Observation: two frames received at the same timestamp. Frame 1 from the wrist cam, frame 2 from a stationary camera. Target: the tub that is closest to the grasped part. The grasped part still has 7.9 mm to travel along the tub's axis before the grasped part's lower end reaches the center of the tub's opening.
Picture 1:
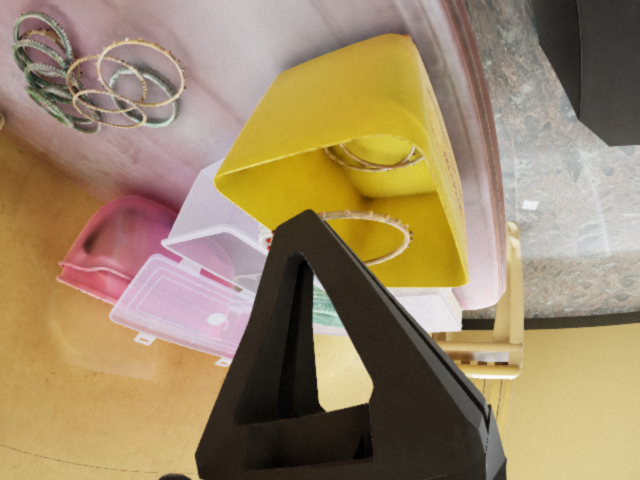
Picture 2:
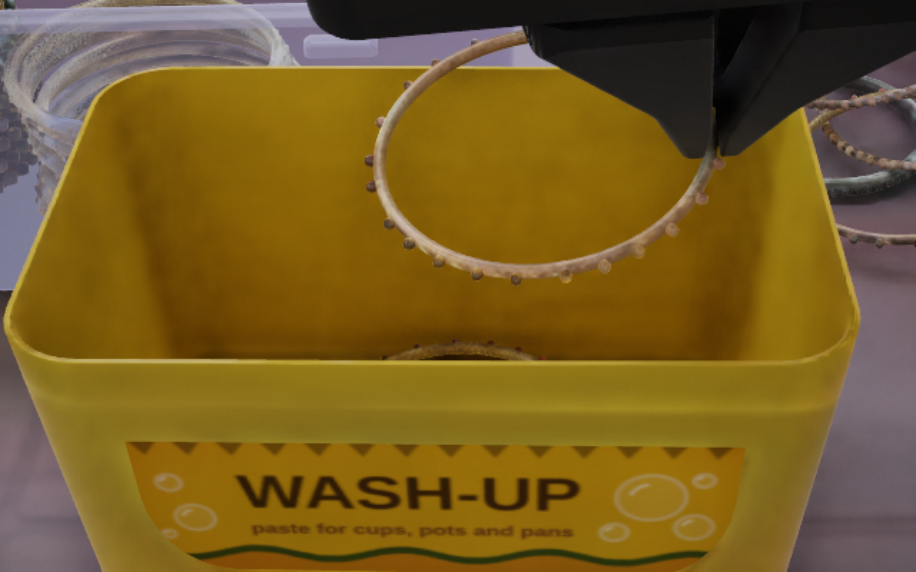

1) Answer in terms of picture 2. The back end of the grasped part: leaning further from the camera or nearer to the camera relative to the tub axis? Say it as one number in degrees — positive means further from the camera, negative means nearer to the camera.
-11

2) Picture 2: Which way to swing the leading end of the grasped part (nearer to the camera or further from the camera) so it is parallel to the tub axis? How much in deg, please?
nearer, 11 degrees

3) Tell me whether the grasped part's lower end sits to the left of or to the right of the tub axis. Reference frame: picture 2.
right

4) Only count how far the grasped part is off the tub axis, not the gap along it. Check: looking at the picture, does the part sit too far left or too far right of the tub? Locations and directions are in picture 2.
Too far right

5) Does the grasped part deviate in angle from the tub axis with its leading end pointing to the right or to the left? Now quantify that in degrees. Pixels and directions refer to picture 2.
right, 7 degrees

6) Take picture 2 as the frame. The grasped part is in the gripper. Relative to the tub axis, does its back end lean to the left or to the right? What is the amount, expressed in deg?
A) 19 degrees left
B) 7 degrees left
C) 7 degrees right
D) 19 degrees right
B

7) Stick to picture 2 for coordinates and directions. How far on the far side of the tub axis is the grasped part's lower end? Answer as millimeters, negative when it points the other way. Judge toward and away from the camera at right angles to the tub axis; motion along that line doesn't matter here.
1.5

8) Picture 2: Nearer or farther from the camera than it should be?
farther
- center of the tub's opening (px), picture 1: [365, 243]
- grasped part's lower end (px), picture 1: [340, 243]
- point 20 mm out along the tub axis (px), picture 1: [358, 286]
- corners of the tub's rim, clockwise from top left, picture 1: [204, 180], [413, 127], [468, 286], [346, 285]
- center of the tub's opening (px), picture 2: [434, 198]
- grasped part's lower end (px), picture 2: [543, 149]
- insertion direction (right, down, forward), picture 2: [0.03, 0.77, 0.63]
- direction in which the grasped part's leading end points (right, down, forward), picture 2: [0.16, 0.63, 0.76]
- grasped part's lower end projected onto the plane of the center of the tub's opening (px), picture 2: [543, 190]
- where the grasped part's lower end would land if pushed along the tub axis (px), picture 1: [343, 225]

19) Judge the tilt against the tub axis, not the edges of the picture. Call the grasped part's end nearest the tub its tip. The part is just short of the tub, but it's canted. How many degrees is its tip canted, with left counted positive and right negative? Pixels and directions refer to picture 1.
+13°

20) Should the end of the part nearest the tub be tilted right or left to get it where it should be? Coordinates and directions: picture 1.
right
